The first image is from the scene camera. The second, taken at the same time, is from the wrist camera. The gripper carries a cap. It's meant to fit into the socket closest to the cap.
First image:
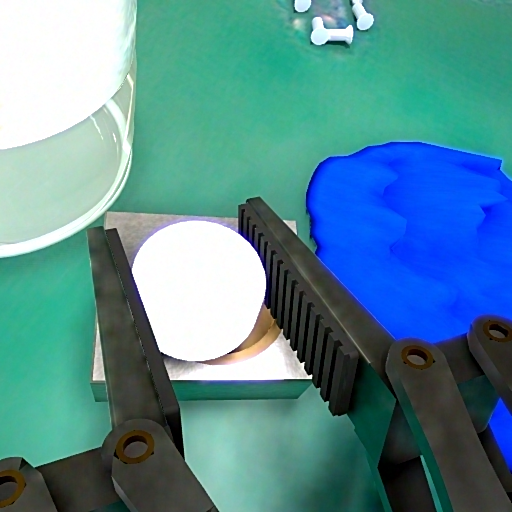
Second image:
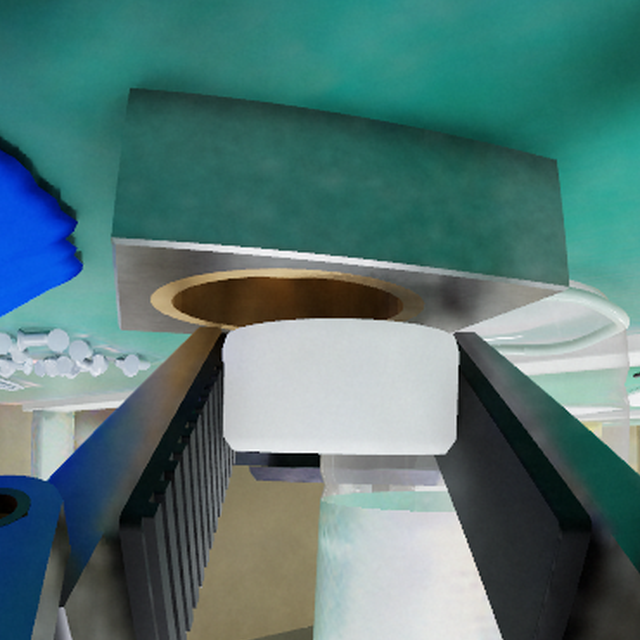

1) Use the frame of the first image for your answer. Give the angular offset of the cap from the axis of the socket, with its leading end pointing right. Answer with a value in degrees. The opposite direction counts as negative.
0
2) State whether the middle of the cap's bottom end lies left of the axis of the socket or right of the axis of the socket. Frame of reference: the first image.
left
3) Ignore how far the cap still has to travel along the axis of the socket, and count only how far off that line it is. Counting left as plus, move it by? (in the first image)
-6.0 mm
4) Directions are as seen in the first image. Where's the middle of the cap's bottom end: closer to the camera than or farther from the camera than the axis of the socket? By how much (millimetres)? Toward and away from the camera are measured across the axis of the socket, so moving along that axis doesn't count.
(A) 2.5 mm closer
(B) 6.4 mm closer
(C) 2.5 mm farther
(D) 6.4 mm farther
B
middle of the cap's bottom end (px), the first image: [195, 301]
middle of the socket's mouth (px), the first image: [218, 295]
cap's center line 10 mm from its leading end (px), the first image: [198, 286]
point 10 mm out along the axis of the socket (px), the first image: [222, 280]
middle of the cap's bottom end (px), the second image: [340, 341]
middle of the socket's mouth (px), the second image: [287, 307]
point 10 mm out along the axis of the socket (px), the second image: [286, 370]
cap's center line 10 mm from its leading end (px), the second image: [340, 406]
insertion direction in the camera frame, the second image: [0.02, -0.99, 0.12]
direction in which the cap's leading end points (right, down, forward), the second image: [0.02, -0.99, 0.11]
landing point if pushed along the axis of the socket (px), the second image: [341, 304]
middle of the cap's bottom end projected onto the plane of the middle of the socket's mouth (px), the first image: [193, 309]
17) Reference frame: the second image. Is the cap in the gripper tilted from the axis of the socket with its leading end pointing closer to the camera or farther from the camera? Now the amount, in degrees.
1° closer
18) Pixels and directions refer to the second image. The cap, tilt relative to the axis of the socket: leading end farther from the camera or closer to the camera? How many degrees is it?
1° closer
